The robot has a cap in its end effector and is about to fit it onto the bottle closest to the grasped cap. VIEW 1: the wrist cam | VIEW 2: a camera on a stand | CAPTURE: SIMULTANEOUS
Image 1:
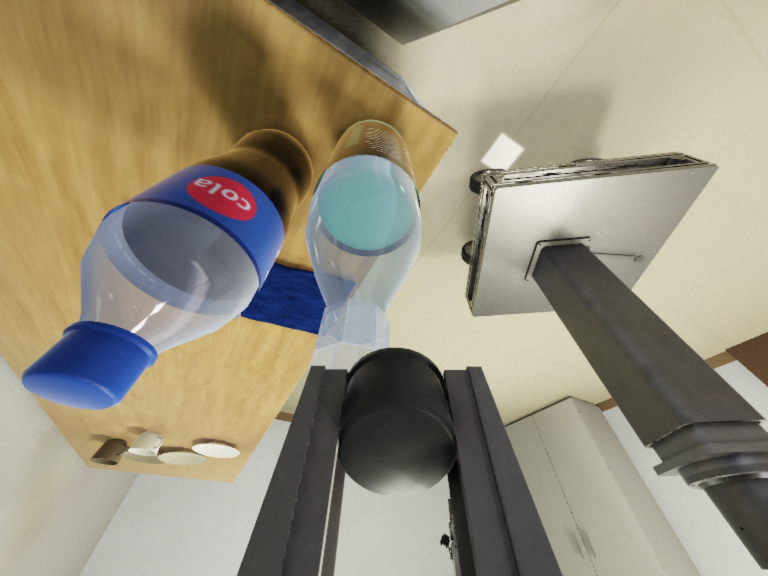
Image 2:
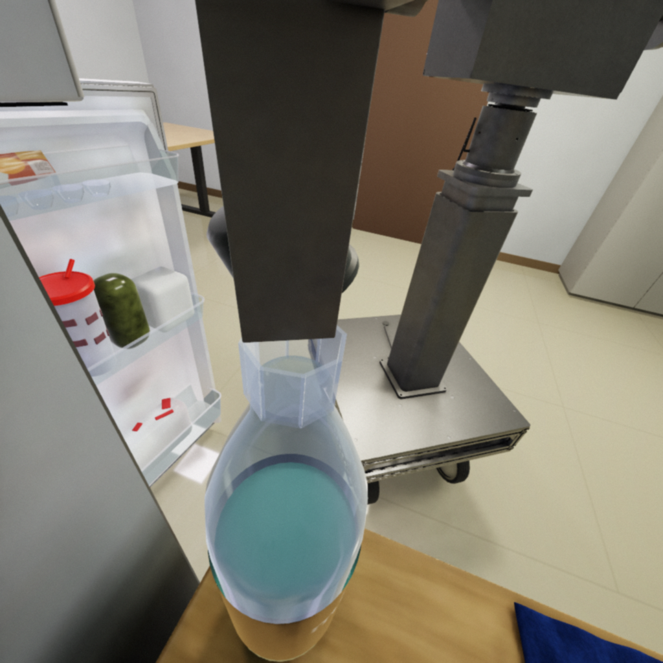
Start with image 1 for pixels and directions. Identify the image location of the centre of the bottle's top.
(349, 365)
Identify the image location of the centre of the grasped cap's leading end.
(394, 392)
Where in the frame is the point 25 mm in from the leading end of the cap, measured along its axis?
(396, 452)
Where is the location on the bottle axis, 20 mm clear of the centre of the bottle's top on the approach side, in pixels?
(343, 418)
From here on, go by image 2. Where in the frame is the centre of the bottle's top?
(295, 337)
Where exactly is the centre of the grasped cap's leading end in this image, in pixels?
(300, 278)
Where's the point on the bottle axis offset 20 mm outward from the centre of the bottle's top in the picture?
(297, 276)
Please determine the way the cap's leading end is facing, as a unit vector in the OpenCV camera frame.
[0.32, 0.69, 0.65]
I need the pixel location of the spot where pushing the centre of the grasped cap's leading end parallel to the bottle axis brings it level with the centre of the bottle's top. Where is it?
(299, 304)
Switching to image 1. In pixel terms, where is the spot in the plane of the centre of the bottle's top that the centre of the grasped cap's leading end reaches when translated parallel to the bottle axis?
(393, 369)
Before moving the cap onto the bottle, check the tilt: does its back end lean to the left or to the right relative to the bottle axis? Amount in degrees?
left, 2°
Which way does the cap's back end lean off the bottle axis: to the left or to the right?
left
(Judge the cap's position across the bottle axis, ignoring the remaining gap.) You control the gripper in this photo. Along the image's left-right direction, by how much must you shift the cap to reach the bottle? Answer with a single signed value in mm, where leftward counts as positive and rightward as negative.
+17.6 mm
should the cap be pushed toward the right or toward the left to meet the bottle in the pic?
toward the left
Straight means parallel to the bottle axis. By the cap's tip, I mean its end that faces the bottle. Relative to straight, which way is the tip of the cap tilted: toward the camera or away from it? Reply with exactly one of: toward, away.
away
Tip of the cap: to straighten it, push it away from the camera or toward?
Toward
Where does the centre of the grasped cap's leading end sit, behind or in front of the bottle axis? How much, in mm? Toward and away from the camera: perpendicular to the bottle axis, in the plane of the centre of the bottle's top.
behind, 1.7 mm
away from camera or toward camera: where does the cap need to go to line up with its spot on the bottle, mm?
toward camera, 1.7 mm
